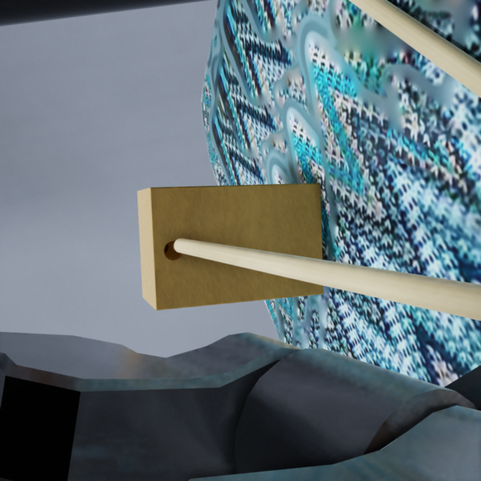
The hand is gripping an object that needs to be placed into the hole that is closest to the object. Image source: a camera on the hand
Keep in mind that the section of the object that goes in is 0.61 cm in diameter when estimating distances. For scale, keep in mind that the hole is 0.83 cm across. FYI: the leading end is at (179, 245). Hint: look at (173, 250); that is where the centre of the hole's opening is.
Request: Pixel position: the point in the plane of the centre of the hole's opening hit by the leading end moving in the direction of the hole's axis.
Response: (174, 244)
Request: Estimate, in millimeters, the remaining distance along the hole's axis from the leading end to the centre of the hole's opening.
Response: Hard to tell from nearly end-on: roughly 1 to 26 mm. A side view would settle it.
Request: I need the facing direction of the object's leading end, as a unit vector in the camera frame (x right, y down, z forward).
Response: [-0.50, -0.07, 0.86]
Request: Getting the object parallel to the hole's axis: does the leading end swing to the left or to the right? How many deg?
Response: 11° right
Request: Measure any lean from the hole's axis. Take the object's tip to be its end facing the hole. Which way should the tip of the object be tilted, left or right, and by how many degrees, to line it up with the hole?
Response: Right, 11 degrees
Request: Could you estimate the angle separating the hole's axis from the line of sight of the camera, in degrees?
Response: 12
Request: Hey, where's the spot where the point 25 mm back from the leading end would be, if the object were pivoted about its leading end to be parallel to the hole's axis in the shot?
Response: (193, 249)
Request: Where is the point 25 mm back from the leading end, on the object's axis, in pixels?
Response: (206, 250)
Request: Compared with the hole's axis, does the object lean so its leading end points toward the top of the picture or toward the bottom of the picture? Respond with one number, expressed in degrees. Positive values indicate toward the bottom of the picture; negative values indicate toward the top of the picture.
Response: -2
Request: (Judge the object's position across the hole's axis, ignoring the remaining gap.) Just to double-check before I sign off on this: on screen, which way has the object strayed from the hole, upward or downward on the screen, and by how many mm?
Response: Upward, 3 mm
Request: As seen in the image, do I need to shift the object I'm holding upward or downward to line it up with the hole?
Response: downward
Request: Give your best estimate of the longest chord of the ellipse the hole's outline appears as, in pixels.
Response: 20
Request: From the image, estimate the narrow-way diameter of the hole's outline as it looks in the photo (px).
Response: 19
